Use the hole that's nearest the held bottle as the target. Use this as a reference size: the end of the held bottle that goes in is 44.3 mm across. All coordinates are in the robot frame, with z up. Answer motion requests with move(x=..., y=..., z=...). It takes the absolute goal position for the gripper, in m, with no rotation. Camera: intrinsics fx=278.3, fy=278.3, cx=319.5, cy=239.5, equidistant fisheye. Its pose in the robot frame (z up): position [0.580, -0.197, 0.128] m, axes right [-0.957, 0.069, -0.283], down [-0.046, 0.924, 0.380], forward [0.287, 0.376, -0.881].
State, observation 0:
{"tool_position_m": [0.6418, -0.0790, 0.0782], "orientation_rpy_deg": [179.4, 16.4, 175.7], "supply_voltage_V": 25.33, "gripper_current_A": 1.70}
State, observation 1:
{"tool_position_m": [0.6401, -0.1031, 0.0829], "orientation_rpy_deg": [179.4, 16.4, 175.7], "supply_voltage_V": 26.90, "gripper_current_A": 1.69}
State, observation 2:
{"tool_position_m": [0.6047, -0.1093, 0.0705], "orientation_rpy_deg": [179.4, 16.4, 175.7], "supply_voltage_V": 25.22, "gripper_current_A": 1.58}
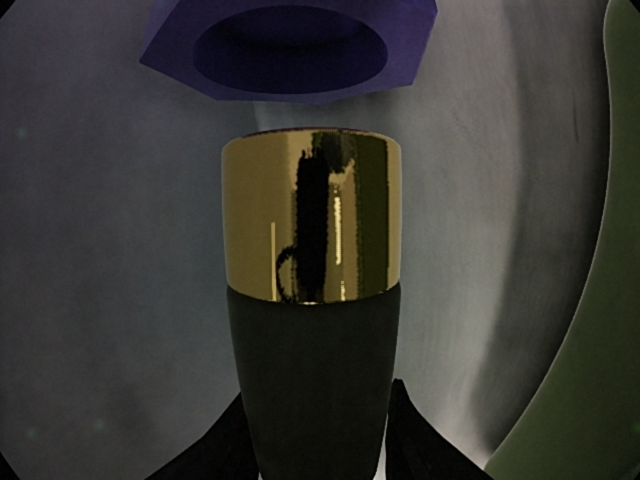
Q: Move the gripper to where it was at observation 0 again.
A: move(x=0.6418, y=-0.0790, z=0.0782)

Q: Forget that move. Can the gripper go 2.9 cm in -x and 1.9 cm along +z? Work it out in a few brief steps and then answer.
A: Now at [0.6047, -0.1093, 0.0705]
Move by [-0.0290, 0.0000, 0.0190]
x: 0.6047 - 0.0290 = 0.5757
y: -0.1093 + 0.0000 = -0.1093
z: 0.0705 + 0.0190 = 0.0895
Final answer: move(x=0.5757, y=-0.1093, z=0.0895)
